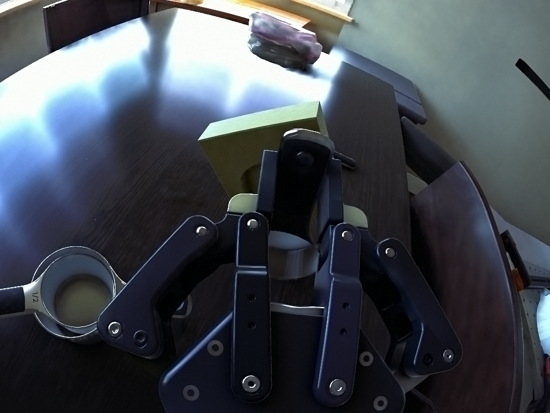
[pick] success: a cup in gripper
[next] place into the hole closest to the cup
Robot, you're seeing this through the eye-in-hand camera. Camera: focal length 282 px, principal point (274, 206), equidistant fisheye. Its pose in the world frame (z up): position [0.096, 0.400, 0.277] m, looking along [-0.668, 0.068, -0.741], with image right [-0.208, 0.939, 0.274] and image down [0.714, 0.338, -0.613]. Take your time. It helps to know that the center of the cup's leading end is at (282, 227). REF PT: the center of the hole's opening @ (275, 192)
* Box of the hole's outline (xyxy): [239, 162, 313, 218]
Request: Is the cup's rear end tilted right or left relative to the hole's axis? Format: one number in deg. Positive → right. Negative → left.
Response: 2
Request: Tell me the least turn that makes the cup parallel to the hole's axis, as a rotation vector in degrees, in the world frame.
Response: [0, 0, -3]
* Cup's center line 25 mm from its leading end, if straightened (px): (276, 254)
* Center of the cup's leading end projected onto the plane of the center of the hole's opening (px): (290, 196)
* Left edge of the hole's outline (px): (239, 182)
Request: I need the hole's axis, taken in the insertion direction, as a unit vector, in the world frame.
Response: [-1.00, 0.00, 0.00]
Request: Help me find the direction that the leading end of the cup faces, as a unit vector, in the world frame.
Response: [-1.00, -0.04, 0.00]
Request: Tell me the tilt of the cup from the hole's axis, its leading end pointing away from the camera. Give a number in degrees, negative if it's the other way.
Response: 0
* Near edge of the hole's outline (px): (282, 164)
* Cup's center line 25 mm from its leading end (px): (277, 255)
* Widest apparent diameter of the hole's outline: 76 px
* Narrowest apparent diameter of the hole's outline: 54 px
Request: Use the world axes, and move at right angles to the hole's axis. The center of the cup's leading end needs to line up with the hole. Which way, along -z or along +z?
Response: -z
